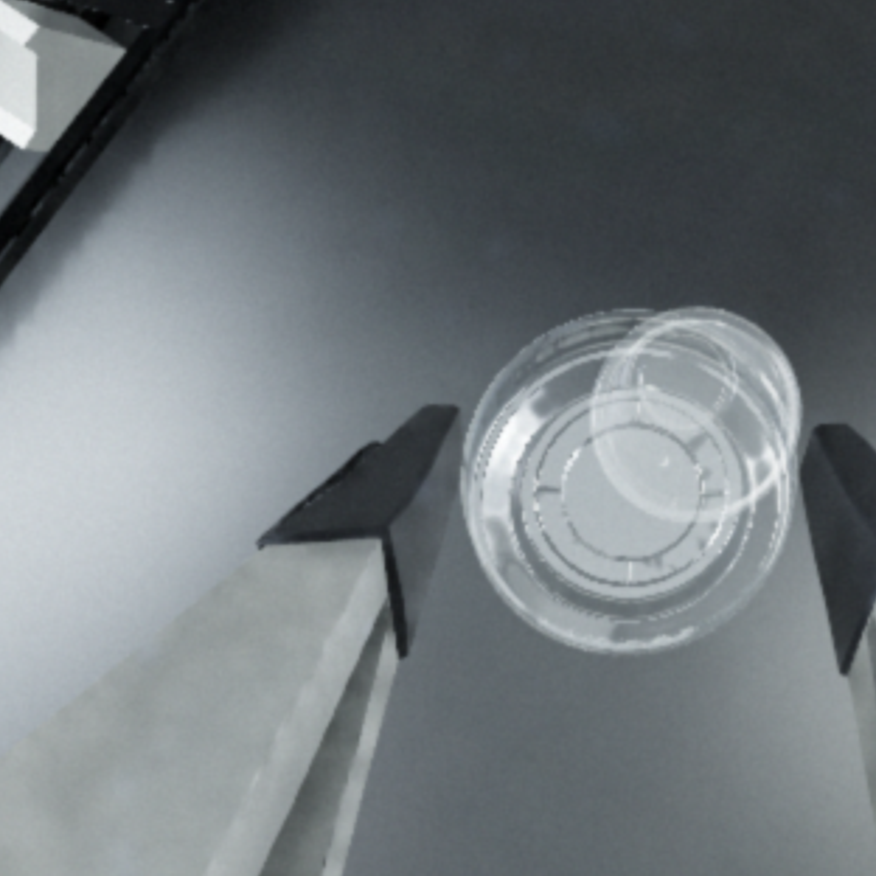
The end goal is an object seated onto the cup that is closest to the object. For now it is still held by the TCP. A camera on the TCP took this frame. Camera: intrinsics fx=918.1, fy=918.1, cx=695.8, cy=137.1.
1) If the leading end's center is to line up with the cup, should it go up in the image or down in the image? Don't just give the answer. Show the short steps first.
Leading end at (631, 477), cup at (697, 415)
Gap along the axis ≈ 58.5 mm
Pushed straight on, it lands at (623, 386)
Its miss has a component of 31.3 px up in the image
Scale that way ≈ 4.94 px/mm
Offset = 31.3 / 4.94 = 6.3 mm
=> Down

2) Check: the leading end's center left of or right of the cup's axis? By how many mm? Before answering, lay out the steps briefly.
Leading end at (631, 477), cup at (697, 415)
Gap along the axis ≈ 58.5 mm
Pushed straight on, it lands at (623, 386)
Its miss has a component of 73.6 px left
Scale that way ≈ 4.88 px/mm
Offset = 73.6 / 4.88 = 15.1 mm
=> 15.1 mm left

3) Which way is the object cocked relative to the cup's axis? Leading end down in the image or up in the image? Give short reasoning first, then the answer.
Leading end at (631, 477)
10 mm back along its center line: (631, 510)
If it were straight, that would be at (633, 501)
The difference has a component of 9.0 px down in the image
At about 7.82 px/mm, that's 9.0 / 7.82 = 1.2 mm
Its rear end leans asin(1.2 / 10) = 7° that way, so its leading end points up in the image
=> Up
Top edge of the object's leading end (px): (632, 308)
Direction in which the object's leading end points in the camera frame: [-0.07, -0.07, 0.99]
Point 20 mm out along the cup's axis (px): (707, 443)
